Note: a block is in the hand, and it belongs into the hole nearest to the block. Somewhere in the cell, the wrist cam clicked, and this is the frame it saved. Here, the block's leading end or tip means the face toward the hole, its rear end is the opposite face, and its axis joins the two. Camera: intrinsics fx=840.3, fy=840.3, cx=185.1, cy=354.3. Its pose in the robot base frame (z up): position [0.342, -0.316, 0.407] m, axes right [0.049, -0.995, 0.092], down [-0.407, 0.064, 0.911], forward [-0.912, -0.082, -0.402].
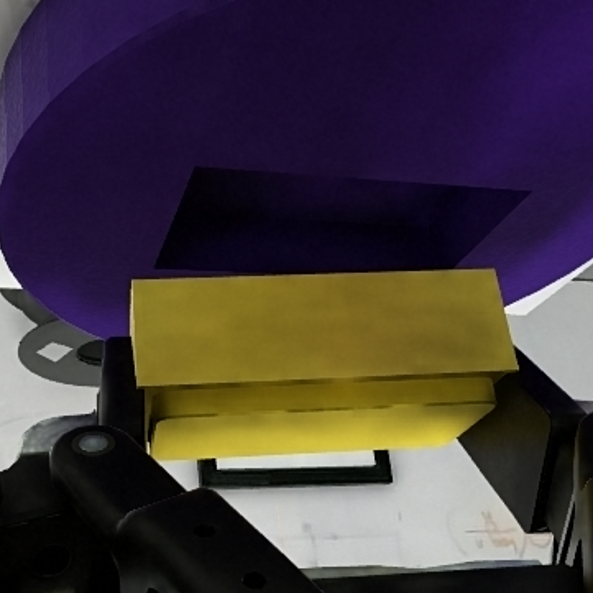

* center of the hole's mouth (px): (335, 231)
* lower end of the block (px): (298, 313)
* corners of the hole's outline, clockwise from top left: (194, 166), (532, 191), (440, 280), (153, 268)
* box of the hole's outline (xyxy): [153, 166, 532, 280]
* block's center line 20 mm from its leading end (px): (312, 413)
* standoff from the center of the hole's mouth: 18 mm
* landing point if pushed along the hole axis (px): (285, 233)
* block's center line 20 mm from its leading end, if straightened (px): (315, 412)

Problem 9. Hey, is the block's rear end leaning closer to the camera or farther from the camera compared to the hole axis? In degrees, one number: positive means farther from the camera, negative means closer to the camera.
1.3

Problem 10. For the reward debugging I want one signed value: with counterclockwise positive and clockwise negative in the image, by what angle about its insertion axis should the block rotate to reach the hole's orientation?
-9.6°

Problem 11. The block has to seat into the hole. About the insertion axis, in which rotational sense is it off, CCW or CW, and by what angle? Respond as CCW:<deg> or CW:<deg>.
CCW:9.6

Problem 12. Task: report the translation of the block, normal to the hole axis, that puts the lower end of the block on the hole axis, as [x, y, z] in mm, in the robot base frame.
[-0.2, -10.0, 0.0]

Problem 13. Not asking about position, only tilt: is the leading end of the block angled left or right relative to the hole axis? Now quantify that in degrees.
right, 1.4 degrees

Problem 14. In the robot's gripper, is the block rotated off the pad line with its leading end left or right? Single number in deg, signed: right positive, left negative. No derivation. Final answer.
-1.4

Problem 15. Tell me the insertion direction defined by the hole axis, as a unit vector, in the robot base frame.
[0.00, 0.00, -1.00]

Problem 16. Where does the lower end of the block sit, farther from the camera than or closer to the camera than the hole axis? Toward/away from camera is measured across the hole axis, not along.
closer

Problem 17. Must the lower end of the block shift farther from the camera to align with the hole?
yes

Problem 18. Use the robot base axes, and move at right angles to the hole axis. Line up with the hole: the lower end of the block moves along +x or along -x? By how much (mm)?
0 mm
